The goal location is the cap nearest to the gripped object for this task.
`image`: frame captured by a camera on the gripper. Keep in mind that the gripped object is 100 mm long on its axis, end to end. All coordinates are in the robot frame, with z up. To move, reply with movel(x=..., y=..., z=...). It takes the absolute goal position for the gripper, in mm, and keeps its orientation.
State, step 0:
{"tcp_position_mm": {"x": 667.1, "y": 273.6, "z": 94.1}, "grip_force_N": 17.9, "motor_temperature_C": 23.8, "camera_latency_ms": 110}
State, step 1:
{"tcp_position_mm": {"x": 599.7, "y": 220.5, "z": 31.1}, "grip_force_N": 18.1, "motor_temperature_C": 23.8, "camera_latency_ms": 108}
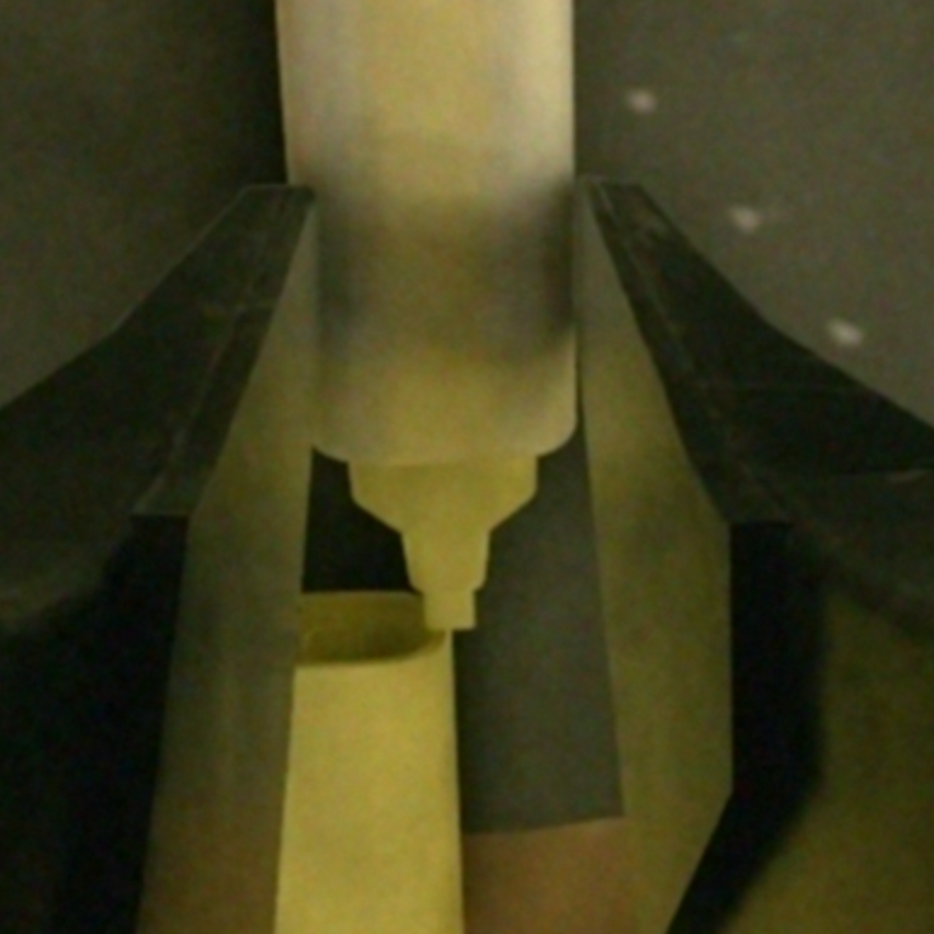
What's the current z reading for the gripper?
31.1 mm
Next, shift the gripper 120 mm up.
movel(x=599.7, y=220.5, z=151.1)
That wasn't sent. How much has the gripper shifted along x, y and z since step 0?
{"x": -67.4, "y": -53.1, "z": -63.0}
